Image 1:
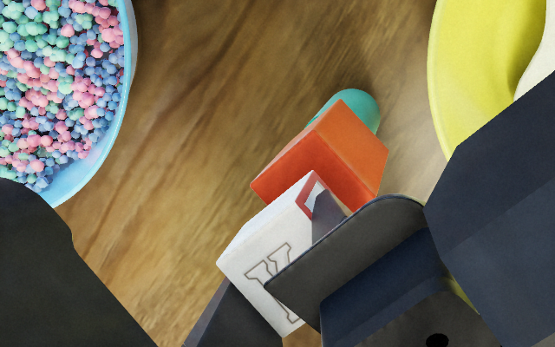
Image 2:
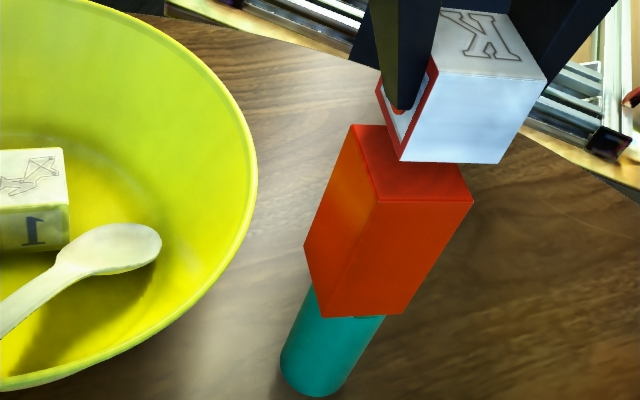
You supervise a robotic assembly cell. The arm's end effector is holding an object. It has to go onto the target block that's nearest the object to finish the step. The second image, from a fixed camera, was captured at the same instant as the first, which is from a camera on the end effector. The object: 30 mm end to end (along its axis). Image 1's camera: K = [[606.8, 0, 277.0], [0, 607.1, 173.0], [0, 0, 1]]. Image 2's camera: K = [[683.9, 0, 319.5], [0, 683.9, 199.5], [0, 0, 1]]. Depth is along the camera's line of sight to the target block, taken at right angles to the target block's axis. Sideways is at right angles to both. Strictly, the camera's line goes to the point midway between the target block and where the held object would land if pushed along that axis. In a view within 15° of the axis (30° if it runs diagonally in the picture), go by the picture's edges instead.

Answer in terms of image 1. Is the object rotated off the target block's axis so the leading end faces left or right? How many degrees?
Left, 1.4°
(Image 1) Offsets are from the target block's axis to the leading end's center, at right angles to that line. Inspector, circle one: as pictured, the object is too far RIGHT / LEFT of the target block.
Right
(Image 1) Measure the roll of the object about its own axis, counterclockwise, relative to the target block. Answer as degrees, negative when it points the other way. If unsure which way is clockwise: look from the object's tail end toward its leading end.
-1.5
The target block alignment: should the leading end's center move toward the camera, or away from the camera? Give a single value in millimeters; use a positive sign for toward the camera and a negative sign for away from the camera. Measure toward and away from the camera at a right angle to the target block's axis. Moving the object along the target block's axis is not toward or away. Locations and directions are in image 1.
10
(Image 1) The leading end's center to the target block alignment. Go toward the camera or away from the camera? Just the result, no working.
Toward
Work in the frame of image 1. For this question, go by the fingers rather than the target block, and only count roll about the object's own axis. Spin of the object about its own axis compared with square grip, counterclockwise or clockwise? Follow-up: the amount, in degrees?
Clockwise, 1.1°
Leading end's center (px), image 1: (307, 231)
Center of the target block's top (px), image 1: (310, 192)
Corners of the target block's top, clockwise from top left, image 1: (247, 185), (313, 127), (376, 199), (308, 253)
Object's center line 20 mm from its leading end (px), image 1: (294, 257)
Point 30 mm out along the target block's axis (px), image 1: (288, 226)
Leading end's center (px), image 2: (434, 127)
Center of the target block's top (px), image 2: (412, 161)
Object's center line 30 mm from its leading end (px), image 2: (476, 41)
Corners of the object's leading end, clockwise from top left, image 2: (373, 91), (465, 96), (497, 165), (398, 162)
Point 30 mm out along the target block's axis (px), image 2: (454, 79)
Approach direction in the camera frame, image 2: [-0.25, 0.63, 0.73]
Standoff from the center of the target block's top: 5 mm
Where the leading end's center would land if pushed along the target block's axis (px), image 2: (427, 140)
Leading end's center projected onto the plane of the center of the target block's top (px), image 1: (310, 225)
